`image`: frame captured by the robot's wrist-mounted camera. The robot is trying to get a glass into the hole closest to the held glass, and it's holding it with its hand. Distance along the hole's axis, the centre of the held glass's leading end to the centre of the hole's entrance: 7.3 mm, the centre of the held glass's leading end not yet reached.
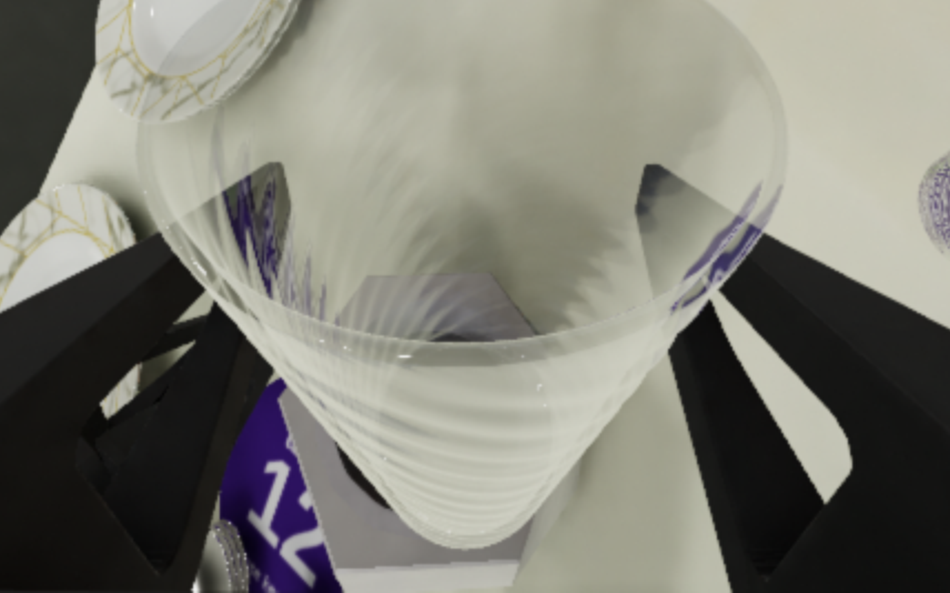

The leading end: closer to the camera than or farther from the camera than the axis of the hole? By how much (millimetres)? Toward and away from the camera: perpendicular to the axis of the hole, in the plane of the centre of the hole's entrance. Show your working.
Leading end at (465, 427), hole at (428, 392)
Gap along the axis ≈ 7.3 mm
Pushed straight in, it lands at (464, 436)
Its miss has a component of 45.3 px closer to the camera
Scale that way ≈ 3.41 px/mm
Offset = 45.3 / 3.41 = 13.3 mm
=> Closer, 13.3 mm
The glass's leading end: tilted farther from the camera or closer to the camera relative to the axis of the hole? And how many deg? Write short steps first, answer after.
If it were straight, the glass would be seen about 18° from end-on
It's seen about 17° from end-on
Its tail end leans 18 - 17 = 1° closer to the camera, so its leading end points farther from the camera
=> Farther, 1°
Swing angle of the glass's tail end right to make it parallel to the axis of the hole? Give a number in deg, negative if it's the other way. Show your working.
Leading end at (465, 427)
50 mm back along its center line: (464, 357)
If it were straight, that would be at (469, 353)
The difference has a component of 4.8 px left
At about 3.87 px/mm, that's 4.8 / 3.87 = 1.2 mm
Its tail end leans asin(1.2 / 50) = 1° that way, so its leading end points right
=> 1
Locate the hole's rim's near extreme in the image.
(425, 516)
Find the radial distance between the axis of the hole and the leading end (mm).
17.9 mm
